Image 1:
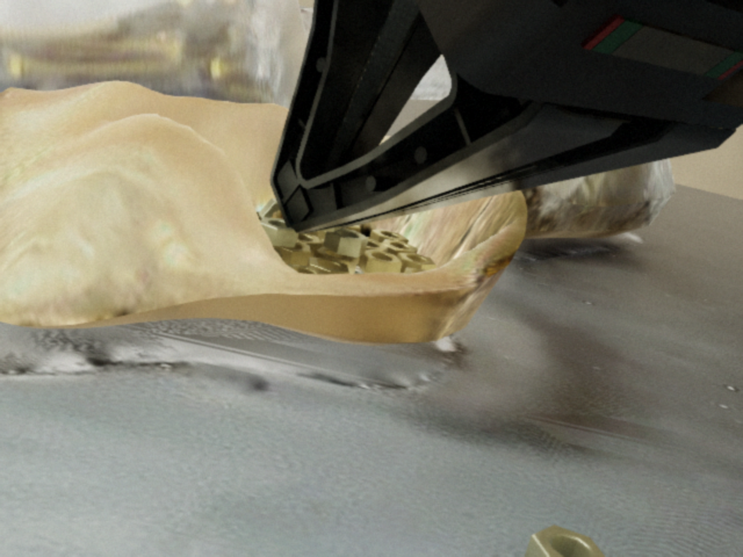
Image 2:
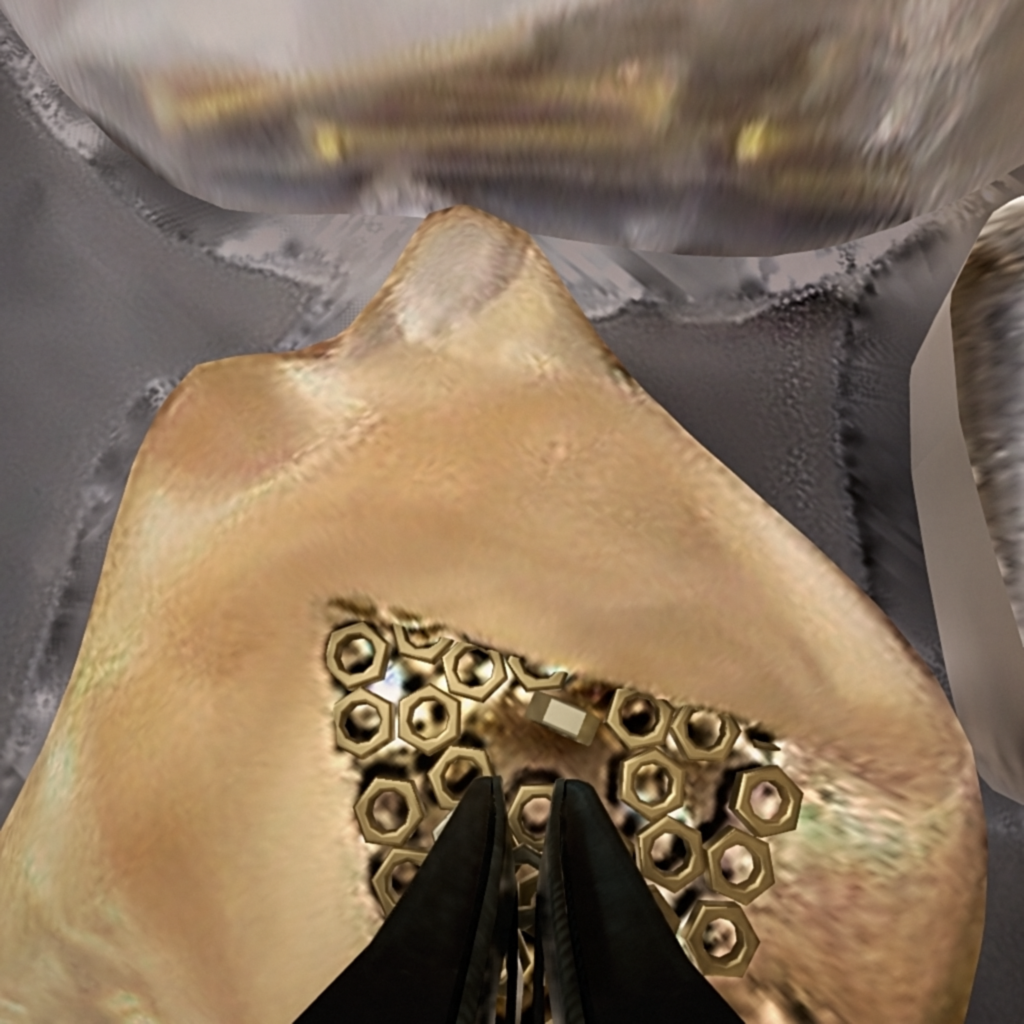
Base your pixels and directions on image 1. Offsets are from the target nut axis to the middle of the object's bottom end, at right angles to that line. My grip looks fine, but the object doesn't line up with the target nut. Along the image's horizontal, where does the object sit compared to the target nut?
To the left of it.
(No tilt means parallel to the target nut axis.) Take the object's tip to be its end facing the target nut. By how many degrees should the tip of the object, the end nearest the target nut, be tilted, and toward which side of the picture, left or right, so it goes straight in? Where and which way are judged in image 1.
3° to the left
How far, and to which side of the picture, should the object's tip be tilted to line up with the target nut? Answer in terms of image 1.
3° to the left
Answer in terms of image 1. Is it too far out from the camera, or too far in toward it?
Too far out from the camera, 9.0 mm.
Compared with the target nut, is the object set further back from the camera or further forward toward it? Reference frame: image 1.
Further back
